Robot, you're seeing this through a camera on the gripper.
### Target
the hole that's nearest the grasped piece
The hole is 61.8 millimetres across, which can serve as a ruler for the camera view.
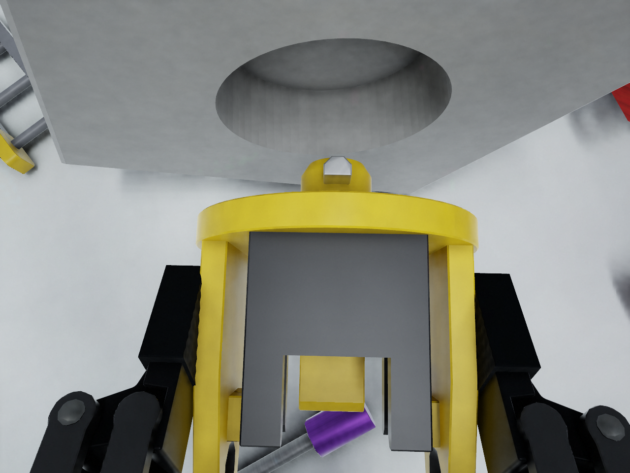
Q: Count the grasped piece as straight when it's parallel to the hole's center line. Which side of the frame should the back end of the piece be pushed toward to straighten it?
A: Right
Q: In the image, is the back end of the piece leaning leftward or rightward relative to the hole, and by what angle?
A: Leftward, 4°
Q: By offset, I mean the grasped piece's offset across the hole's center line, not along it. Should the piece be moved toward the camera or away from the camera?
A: away from the camera
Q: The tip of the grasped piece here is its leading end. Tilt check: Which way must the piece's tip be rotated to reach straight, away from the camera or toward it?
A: The tip must be rotated 2° away from the camera.
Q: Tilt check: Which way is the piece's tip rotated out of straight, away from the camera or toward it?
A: The tip is rotated 2° toward the camera.
